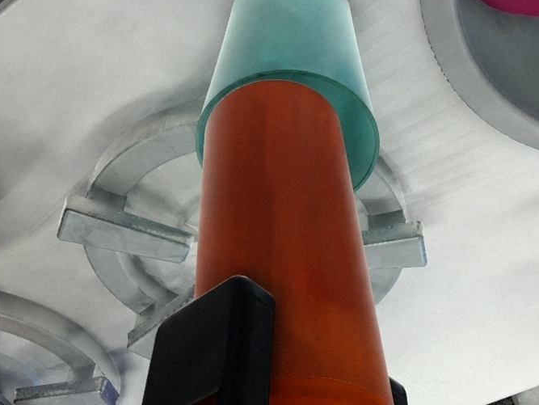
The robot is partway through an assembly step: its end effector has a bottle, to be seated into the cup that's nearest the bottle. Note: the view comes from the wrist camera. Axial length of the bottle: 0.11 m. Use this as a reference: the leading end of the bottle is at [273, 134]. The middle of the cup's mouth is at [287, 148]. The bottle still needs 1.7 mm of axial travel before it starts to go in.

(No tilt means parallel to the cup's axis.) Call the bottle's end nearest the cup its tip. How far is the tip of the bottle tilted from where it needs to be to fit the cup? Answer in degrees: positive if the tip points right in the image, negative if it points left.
-4.1°
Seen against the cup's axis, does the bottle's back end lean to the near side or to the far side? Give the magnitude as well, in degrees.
0.6° to the near side
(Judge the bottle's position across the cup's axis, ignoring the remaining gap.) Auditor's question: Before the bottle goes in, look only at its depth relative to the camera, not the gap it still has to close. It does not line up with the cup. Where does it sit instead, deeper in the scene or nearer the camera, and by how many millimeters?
Nearer the camera, 6 mm
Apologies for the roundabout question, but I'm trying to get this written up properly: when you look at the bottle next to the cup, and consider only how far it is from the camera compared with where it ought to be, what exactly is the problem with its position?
It's too close to the camera
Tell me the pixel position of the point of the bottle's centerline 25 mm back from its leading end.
[277, 202]
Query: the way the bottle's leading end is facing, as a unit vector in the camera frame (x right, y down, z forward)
[-0.07, -0.64, 0.76]
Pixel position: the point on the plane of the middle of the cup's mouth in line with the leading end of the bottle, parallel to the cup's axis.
[273, 130]
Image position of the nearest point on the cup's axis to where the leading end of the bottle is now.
[287, 153]
